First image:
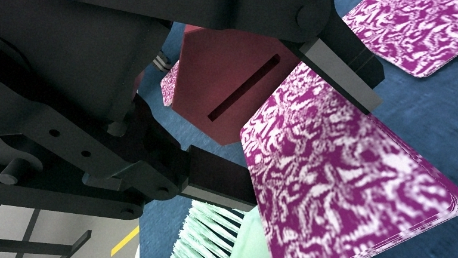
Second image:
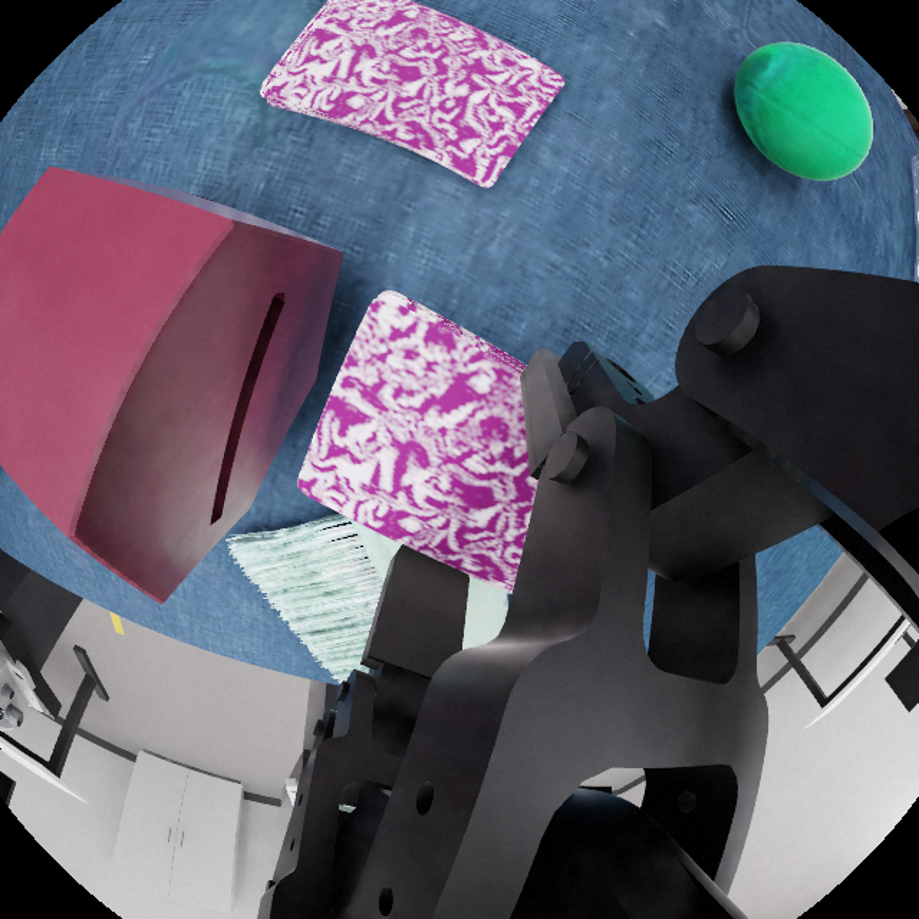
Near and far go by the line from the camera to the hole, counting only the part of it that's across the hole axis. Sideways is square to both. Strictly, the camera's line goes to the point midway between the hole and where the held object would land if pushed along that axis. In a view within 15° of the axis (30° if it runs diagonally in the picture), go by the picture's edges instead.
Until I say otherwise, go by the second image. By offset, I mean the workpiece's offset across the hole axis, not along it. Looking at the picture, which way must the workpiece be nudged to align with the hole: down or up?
Down
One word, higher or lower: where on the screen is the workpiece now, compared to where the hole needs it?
higher
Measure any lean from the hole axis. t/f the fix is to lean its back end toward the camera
true
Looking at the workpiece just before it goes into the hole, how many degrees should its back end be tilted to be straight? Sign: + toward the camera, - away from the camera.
+3°
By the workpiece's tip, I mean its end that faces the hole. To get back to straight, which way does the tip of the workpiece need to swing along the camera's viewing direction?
Away from the camera
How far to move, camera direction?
4.3 mm toward the camera.
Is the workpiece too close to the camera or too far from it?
Too far
